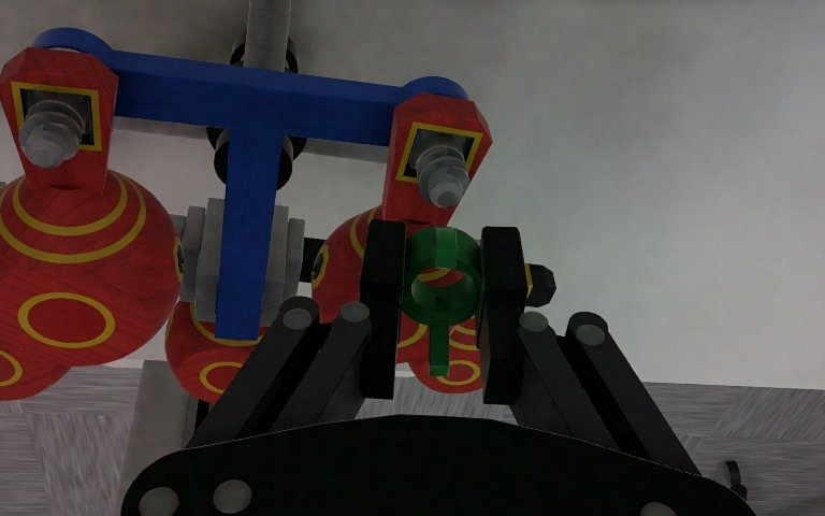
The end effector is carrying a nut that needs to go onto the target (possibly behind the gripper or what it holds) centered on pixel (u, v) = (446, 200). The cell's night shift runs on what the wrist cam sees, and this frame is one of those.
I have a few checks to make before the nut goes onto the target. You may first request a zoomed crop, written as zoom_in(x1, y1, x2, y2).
zoom_in(310, 130, 560, 380)
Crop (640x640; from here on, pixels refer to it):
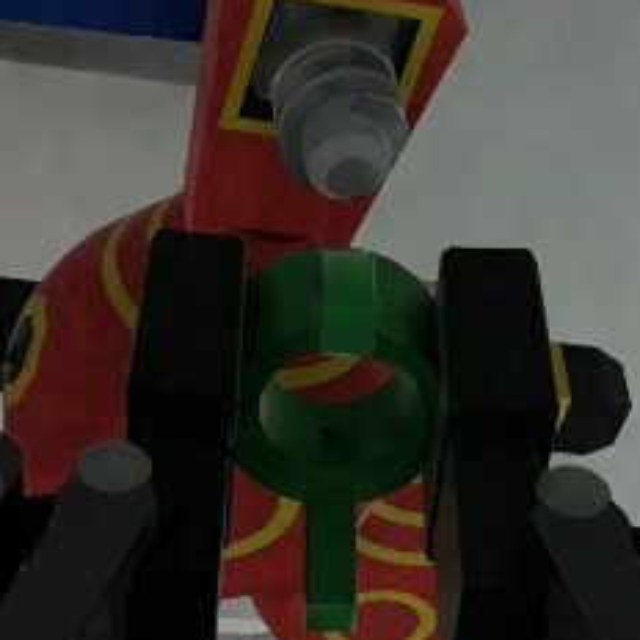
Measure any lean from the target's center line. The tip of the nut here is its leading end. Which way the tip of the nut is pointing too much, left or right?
It points too much to the right.
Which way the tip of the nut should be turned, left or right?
It should be turned to the left.
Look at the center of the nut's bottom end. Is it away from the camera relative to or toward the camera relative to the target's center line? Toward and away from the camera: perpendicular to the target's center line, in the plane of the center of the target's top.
Away
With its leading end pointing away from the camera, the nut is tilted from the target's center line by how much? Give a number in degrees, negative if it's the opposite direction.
9
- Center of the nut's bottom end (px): [331, 335]
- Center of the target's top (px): [349, 180]
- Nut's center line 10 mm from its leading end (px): [334, 411]
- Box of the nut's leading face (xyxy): [220, 242, 442, 422]
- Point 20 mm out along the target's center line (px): [373, 353]
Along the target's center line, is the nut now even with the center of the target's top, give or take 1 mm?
No
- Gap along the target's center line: 10.7 mm
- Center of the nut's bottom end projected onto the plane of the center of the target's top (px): [320, 245]
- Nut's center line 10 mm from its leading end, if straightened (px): [342, 426]
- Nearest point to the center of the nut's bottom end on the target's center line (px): [361, 269]
